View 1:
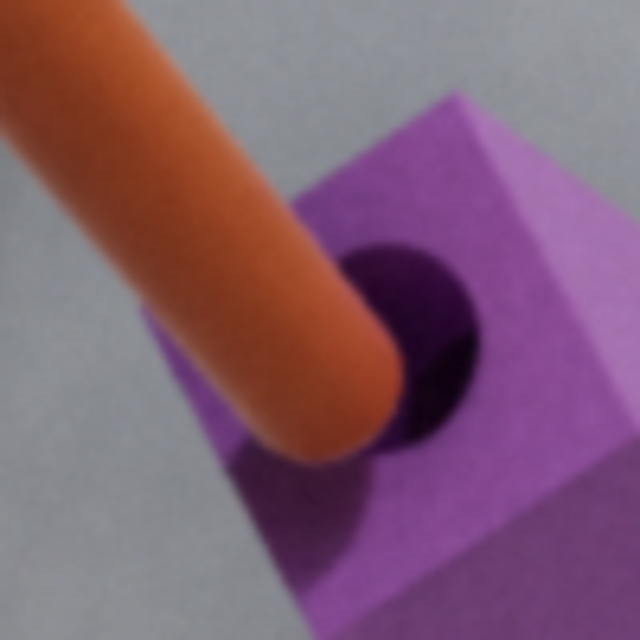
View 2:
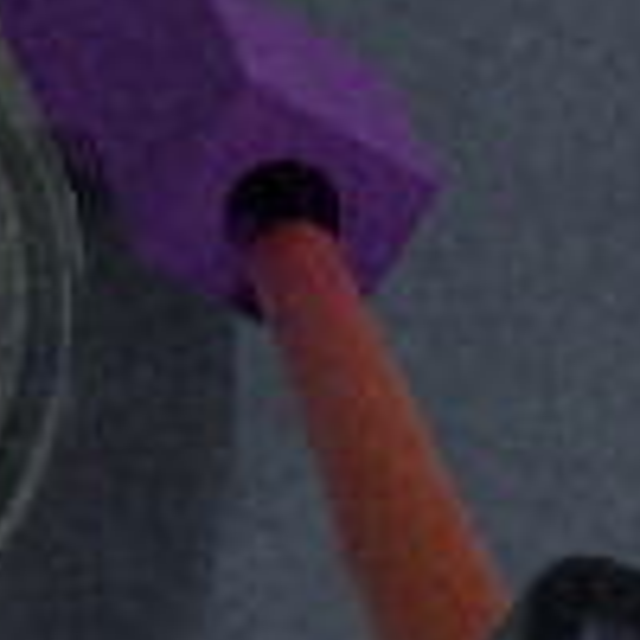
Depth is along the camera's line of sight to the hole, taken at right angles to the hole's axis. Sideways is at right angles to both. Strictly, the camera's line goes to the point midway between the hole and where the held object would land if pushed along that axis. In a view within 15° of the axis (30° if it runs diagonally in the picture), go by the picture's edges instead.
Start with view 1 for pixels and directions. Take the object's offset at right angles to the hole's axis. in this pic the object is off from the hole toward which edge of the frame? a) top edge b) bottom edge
b
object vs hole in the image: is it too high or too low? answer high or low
low
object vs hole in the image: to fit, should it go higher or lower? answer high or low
high
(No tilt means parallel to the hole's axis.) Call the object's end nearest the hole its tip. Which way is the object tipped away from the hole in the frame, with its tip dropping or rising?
dropping
